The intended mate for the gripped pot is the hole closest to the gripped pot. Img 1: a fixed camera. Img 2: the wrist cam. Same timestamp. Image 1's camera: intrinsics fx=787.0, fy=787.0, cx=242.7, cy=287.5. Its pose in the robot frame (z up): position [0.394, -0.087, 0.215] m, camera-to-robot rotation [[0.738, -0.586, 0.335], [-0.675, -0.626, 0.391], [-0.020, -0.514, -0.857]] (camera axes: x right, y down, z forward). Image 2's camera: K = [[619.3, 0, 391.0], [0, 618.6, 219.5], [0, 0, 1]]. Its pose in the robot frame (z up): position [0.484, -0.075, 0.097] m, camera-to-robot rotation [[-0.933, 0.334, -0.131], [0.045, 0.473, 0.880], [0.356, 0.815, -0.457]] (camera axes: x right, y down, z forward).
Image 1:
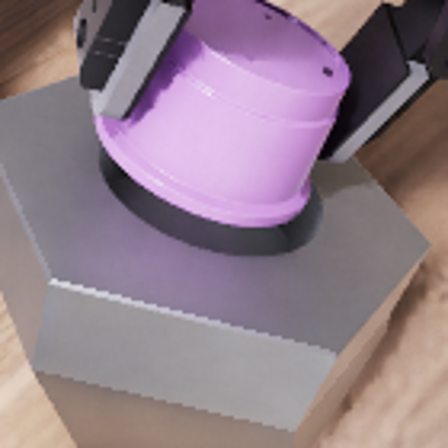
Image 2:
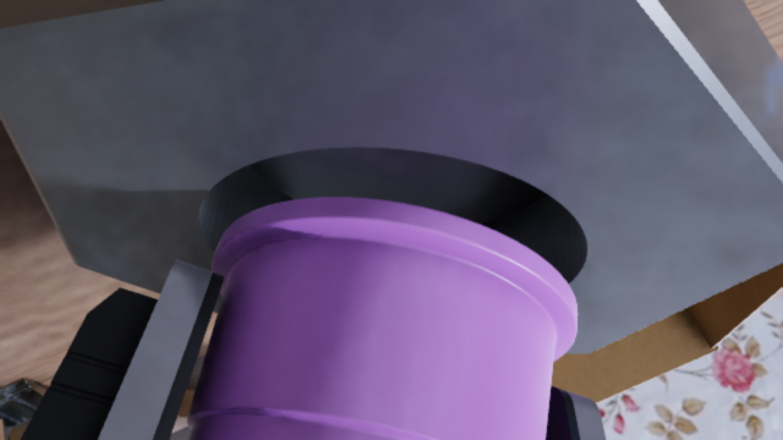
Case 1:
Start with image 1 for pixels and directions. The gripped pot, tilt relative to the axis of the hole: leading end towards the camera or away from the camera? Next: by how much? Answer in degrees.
2 degrees towards

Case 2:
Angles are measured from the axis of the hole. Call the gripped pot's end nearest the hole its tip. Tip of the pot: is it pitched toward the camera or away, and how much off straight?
Toward, 2°

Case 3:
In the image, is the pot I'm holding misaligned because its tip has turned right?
No

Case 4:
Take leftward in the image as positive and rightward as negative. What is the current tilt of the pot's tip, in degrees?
6°

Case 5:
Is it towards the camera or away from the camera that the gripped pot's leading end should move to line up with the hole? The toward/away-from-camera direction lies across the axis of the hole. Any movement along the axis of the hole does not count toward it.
Towards

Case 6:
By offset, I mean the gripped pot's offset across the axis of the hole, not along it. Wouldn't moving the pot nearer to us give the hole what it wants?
Yes
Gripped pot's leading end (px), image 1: (204, 151)
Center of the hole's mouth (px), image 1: (214, 179)
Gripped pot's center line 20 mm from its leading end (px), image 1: (236, 85)
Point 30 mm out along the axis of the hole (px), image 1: (250, 75)
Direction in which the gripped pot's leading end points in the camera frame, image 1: [-0.41, 0.70, 0.59]
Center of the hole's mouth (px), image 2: (390, 255)
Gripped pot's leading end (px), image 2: (392, 298)
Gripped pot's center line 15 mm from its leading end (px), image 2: (375, 387)
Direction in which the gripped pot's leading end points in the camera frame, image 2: [0.18, -0.84, 0.52]
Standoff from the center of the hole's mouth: 5.0 mm
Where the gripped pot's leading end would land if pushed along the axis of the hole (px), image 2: (395, 269)
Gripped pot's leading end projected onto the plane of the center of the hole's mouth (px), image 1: (199, 167)
